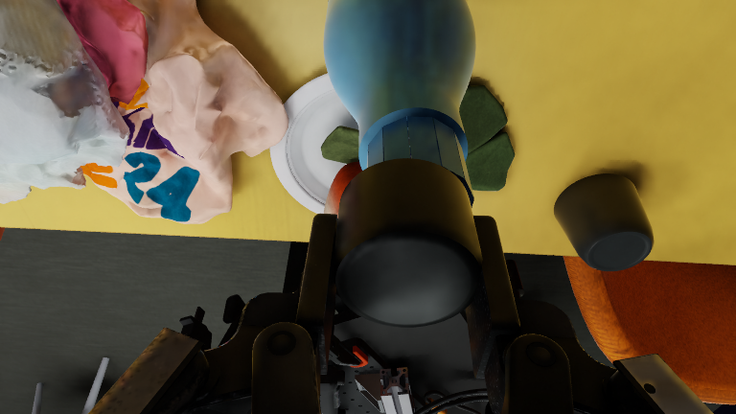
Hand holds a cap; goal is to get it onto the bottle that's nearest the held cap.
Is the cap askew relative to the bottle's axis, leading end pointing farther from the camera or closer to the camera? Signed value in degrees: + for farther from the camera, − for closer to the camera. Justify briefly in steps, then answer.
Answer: Leading end at [403, 211]
20 mm back along its center line: [405, 262]
If it were straight, that would be at [407, 264]
The difference has a component of 2.9 px closer to the camera
At about 2.58 px/mm, that's 2.9 / 2.58 = 1.1 mm
Its tail end leans asin(1.1 / 20) = 3° that way, so its leading end points farther from the camera
Answer: +3
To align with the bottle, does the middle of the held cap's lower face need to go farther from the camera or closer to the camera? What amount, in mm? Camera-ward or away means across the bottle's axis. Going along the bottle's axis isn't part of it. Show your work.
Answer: Leading end at [403, 211], bottle at [419, 207]
Gap along the axis ≈ 3.6 mm
Pushed straight on, it lands at [403, 203]
Its miss has a component of 5.1 px closer to the camera
Scale that way ≈ 2.51 px/mm
Offset = 5.1 / 2.51 = 2.0 mm
Answer: 2.0 mm farther
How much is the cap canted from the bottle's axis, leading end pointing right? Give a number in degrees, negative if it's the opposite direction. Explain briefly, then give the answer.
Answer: Leading end at [403, 211]
20 mm back along its center line: [405, 262]
If it were straight, that would be at [407, 264]
The difference has a component of 1.9 px left
At about 3.92 px/mm, that's 1.9 / 3.92 = 0.5 mm
Its tail end leans asin(0.5 / 20) = 1° that way, so its leading end points right
Answer: +1
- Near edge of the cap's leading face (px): [398, 157]
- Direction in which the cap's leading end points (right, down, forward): [0.04, -0.63, 0.77]
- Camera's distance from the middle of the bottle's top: 14.0 cm
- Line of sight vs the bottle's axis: 43°
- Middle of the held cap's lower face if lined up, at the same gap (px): [420, 215]
